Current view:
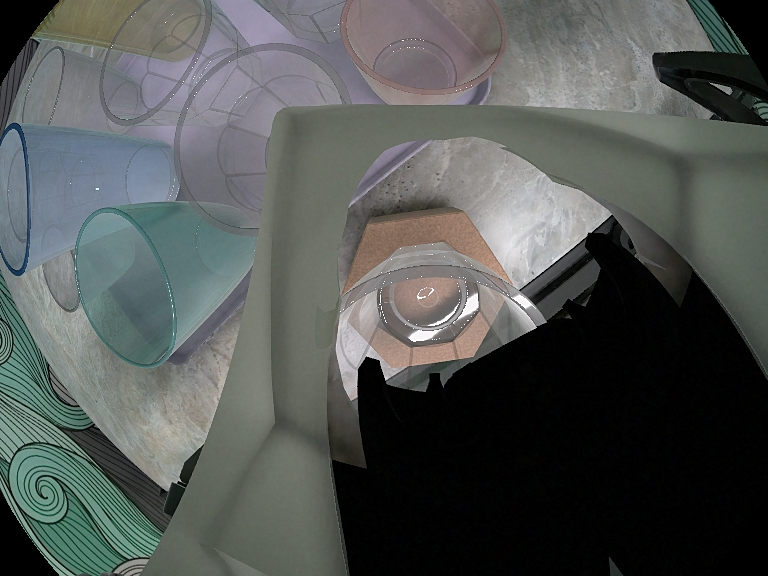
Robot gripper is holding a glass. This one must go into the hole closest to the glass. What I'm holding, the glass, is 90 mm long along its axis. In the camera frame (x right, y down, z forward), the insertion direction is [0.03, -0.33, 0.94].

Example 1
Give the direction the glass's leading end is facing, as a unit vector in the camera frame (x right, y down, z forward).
[0.11, -0.32, 0.94]
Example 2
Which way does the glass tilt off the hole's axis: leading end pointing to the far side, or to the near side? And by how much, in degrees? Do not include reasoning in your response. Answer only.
far side, 2°
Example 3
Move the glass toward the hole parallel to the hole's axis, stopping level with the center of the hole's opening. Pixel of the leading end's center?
(426, 291)
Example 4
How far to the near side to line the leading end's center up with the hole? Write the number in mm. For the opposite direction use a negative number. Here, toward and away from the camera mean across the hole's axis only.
-3.5
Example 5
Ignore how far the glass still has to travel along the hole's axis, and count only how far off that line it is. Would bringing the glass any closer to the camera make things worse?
Yes
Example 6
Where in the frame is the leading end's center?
(427, 295)
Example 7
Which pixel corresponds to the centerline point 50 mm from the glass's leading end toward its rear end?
(430, 335)
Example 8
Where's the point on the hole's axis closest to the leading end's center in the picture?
(427, 301)
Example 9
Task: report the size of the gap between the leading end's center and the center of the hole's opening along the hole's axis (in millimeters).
6.4 mm
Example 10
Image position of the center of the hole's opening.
(426, 297)
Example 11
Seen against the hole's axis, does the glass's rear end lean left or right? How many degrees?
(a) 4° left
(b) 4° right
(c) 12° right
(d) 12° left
a
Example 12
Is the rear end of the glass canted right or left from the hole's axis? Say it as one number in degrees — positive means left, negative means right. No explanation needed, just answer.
4
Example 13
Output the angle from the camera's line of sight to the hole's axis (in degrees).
22°
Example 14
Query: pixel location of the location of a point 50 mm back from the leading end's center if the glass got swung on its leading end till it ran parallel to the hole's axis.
(439, 336)
